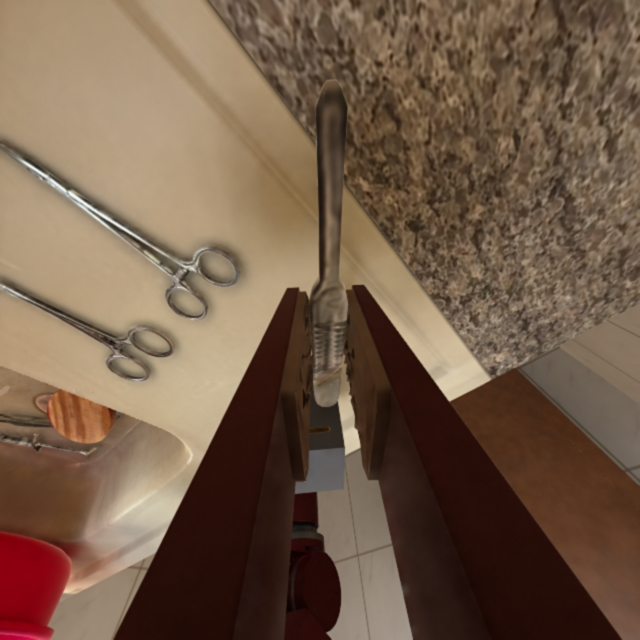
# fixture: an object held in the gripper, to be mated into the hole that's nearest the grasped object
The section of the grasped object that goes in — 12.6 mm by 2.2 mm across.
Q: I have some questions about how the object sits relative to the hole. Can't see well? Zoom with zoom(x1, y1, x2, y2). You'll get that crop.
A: zoom(250, 340, 370, 460)
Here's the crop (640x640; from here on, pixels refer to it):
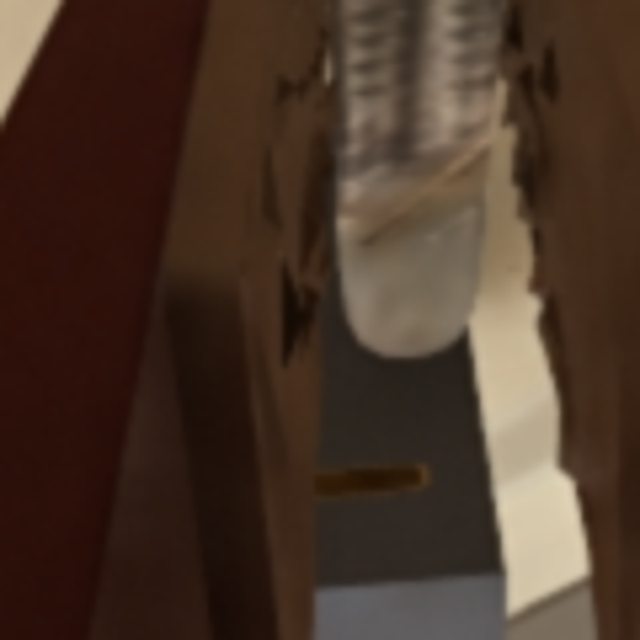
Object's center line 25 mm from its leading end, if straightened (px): x=402, y=189
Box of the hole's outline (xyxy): [305, 465, 422, 496]
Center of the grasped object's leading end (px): x=409, y=350
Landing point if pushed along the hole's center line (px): x=414, y=451
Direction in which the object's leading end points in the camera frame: [0.02, 0.55, 0.83]
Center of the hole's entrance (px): x=364, y=480
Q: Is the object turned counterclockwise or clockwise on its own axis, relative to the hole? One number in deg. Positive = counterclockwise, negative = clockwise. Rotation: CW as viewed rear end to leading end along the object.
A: -1
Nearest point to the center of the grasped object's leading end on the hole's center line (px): x=355, y=379
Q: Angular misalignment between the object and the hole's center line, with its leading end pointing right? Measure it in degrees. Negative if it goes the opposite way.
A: 0
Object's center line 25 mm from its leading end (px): x=411, y=282
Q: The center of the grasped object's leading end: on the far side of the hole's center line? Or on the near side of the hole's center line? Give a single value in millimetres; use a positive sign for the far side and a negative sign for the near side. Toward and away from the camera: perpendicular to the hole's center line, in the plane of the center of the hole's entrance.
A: 3.1
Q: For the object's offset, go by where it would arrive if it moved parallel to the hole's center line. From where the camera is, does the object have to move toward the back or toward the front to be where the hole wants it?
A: front
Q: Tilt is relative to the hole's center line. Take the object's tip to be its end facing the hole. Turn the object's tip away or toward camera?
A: toward
